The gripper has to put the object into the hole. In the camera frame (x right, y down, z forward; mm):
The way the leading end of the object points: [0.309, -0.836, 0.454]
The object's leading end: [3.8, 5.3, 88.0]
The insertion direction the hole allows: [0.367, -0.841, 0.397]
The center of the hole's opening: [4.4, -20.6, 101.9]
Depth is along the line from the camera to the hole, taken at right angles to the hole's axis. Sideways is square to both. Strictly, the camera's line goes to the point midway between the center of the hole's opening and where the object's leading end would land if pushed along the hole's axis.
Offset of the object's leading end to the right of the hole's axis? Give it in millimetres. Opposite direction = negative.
9.8
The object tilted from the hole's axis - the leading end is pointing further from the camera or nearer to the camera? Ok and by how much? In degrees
4 degrees further
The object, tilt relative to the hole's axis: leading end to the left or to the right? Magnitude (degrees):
3 degrees left
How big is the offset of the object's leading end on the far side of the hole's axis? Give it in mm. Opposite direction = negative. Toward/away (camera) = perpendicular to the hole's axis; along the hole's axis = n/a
-3.2
